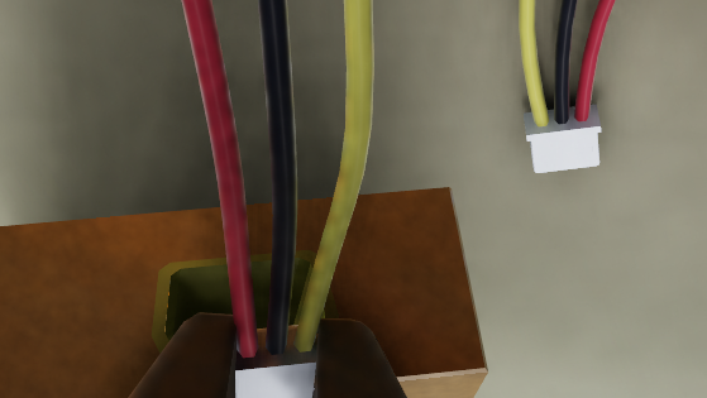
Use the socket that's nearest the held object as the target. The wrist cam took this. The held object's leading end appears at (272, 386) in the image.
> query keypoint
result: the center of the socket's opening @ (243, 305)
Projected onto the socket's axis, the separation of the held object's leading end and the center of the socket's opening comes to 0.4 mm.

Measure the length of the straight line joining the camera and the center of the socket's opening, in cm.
12.3 cm
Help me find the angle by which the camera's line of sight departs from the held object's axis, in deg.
23°
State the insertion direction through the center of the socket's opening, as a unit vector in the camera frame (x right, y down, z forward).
[-0.10, 0.54, 0.84]
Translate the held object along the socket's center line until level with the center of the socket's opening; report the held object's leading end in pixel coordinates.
(271, 387)
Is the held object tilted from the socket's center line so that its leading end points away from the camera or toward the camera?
Toward
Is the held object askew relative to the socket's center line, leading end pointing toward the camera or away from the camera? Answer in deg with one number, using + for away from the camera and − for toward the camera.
-4
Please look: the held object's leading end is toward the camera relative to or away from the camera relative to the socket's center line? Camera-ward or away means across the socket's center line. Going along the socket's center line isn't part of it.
Toward
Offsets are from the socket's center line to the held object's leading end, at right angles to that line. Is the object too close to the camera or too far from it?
Too close
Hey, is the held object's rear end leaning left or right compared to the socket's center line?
Left
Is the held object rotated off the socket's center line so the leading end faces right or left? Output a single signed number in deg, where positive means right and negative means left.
+4
